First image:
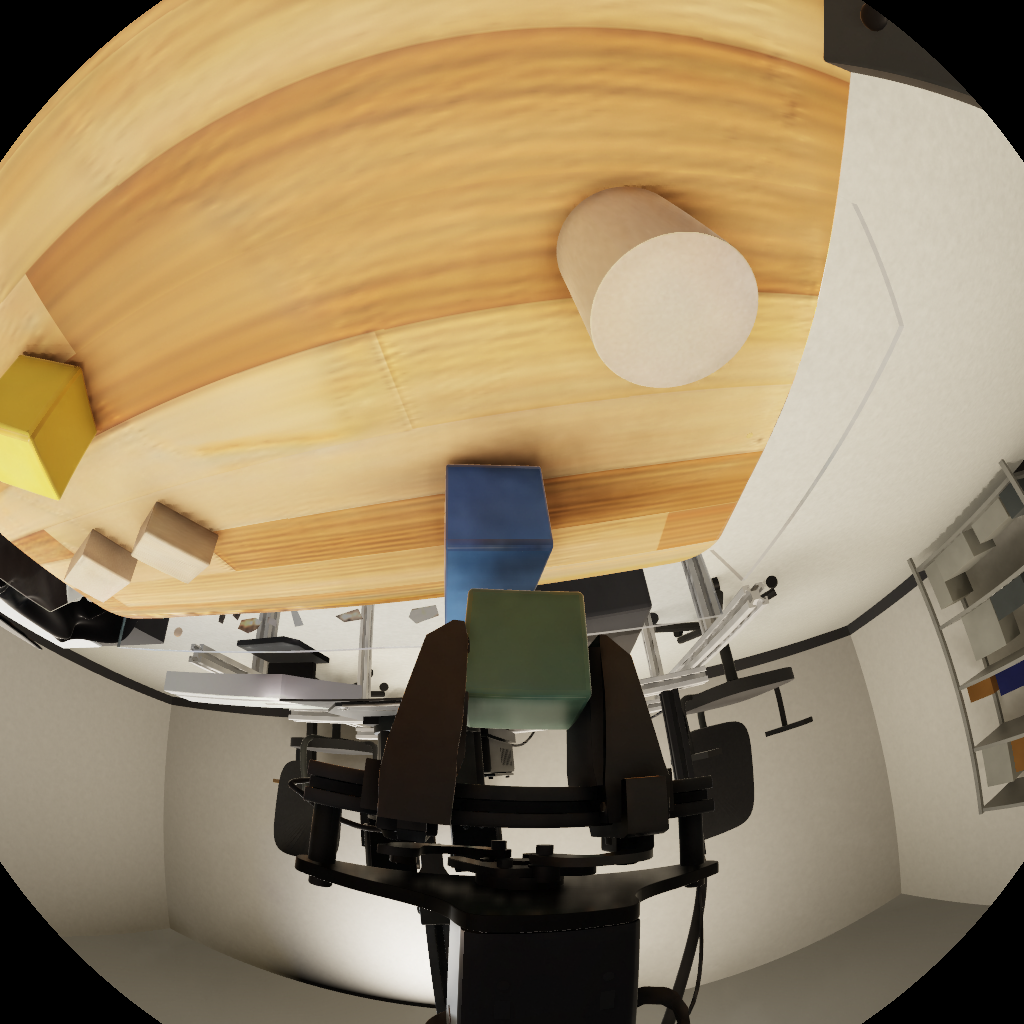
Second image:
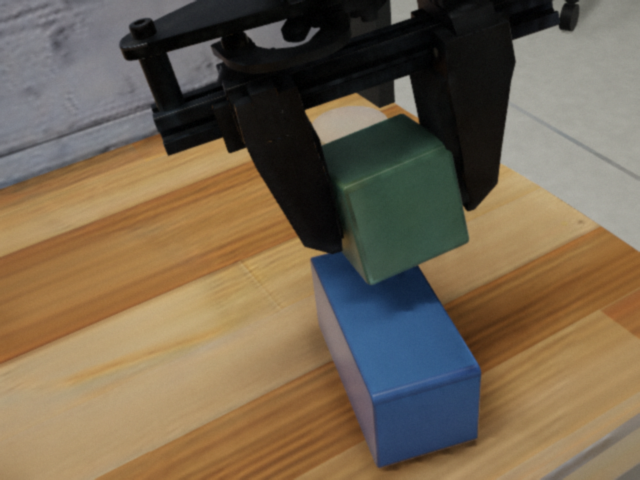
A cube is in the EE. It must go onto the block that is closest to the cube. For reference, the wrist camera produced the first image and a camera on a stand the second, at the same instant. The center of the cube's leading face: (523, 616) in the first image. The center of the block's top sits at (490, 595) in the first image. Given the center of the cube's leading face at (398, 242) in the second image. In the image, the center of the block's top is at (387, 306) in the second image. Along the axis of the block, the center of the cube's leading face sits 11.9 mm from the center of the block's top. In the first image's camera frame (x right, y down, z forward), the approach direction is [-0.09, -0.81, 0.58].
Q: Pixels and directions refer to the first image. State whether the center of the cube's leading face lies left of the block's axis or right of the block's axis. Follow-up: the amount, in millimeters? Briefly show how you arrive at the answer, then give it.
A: Leading end at (523, 616), block at (490, 595)
Gap along the axis ≈ 11.9 mm
Pushed straight on, it lands at (519, 579)
Its miss has a component of 30.4 px right
Scale that way ≈ 3.23 px/mm
Offset = 30.4 / 3.23 = 9.4 mm
=> Right, 9.4 mm

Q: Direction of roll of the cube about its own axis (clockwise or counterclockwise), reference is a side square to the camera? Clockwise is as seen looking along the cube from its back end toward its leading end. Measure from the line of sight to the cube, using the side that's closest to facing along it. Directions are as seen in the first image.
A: Clockwise

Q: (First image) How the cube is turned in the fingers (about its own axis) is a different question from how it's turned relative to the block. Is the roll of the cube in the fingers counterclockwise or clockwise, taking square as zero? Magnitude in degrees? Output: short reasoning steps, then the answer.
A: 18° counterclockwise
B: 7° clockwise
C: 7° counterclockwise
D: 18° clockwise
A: Across its leading end, its midline runs from (470, 614) to (575, 617)
Square in the fingers, that would run from (470, 610) to (573, 620)
So it's rolled about 7° counterclockwise
=> C

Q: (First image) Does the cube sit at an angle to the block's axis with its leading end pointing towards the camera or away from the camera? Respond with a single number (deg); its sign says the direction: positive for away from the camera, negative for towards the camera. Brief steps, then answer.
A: If it were straight, the cube would be seen about 69° from end-on
It's seen about 59° from end-on
Its back end leans 69 - 59 = 10° towards the camera, so its leading end points away from the camera
=> 10

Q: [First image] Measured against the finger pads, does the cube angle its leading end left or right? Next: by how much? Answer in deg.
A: 0°

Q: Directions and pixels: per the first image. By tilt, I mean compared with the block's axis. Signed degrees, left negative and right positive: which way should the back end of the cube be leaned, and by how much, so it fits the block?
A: +6°

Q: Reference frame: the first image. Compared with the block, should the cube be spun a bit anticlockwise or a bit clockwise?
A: clockwise

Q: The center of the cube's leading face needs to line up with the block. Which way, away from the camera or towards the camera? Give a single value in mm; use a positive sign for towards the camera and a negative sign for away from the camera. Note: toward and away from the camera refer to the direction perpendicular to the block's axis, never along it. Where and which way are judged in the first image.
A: -9.7

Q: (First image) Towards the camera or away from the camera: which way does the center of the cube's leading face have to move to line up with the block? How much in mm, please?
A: Away, 9.7 mm
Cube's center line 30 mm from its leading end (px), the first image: (522, 715)
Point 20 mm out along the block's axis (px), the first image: (494, 655)
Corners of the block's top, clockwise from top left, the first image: (444, 547), (555, 546), (520, 626), (444, 628)
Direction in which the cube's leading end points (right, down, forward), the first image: [0.02, -0.71, 0.70]
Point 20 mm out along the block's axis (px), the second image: (383, 249)
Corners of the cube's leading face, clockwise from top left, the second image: (331, 241), (423, 202), (472, 244), (369, 289)
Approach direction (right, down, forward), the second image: [0.10, 0.79, 0.61]
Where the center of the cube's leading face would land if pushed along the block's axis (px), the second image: (400, 275)
